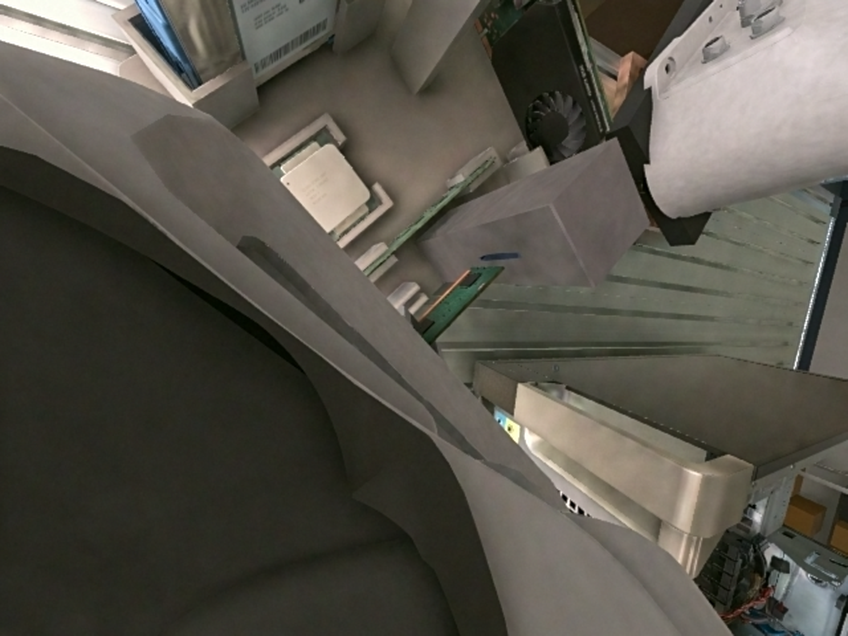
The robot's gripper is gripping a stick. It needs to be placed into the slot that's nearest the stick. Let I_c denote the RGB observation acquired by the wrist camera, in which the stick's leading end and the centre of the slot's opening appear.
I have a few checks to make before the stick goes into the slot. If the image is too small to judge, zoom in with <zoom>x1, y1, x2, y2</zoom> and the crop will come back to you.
<zoom>390, 200, 550, 360</zoom>
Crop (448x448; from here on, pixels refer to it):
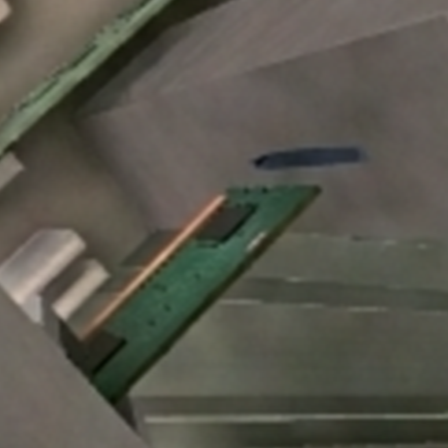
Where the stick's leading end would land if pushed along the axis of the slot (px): (287, 172)
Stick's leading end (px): (271, 188)
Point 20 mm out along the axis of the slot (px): (231, 229)
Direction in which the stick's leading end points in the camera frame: [0.69, -0.70, 0.18]
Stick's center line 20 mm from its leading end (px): (203, 257)
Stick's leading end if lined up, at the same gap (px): (285, 174)

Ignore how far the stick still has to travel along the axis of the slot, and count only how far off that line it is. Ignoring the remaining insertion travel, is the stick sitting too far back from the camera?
Yes.
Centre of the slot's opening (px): (301, 158)

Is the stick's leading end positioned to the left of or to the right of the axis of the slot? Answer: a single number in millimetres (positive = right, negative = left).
0.0
